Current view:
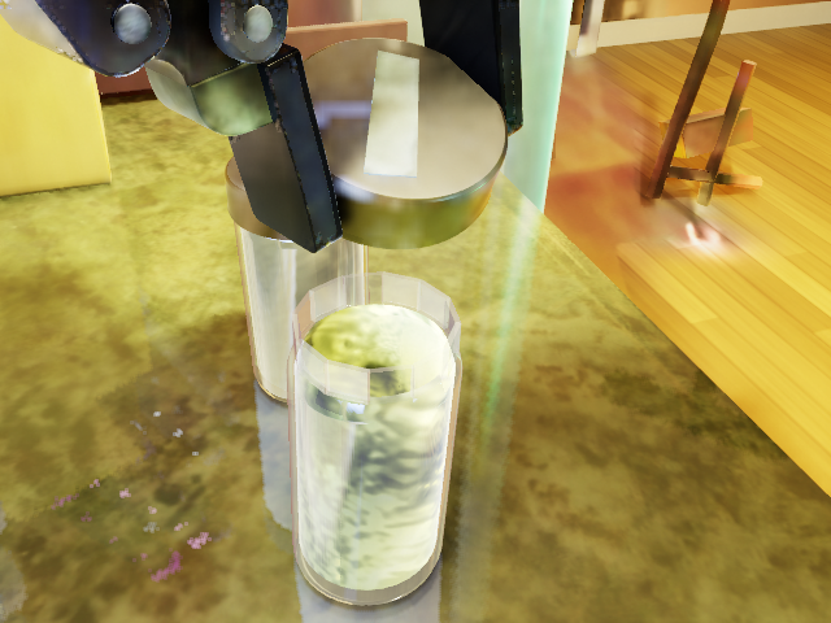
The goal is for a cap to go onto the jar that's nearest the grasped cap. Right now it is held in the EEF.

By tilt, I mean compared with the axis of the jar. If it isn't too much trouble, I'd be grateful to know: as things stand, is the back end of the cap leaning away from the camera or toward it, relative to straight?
Toward
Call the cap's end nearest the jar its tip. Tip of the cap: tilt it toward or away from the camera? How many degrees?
Toward, 20.5°
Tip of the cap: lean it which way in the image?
Right
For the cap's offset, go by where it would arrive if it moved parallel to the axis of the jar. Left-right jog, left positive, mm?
2 mm
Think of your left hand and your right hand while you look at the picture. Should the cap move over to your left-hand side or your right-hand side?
It should move over to the left-hand side.
